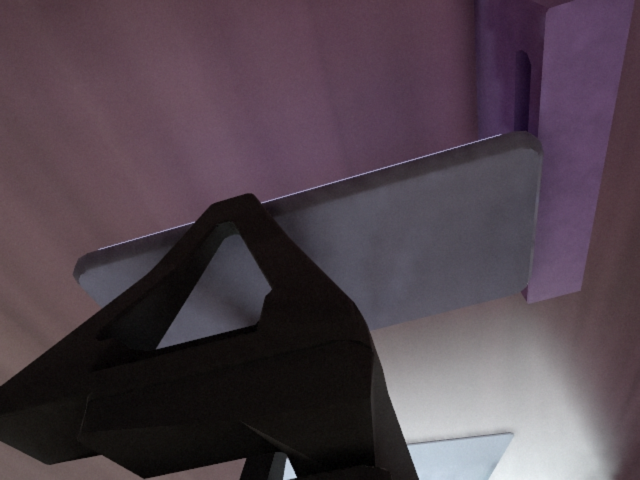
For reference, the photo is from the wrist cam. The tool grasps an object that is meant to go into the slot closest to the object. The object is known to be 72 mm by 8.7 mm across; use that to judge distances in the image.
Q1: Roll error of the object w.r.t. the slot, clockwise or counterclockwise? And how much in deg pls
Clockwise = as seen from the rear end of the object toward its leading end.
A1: 2 degrees clockwise
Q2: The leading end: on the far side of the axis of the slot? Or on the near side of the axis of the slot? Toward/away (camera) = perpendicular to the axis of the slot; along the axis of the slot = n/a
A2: Near side
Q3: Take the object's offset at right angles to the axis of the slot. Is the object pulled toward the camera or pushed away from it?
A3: pulled
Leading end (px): [534, 218]
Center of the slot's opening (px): [519, 156]
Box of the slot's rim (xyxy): [511, 49, 530, 236]
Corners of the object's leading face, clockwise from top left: [536, 131], [547, 142], [532, 286], [524, 274]
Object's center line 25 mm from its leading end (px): [461, 238]
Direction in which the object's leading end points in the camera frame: [0.96, -0.26, -0.09]
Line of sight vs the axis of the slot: 69 degrees
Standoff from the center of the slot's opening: 2.4 mm
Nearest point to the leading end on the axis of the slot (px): [513, 158]
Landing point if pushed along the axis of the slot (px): [541, 217]
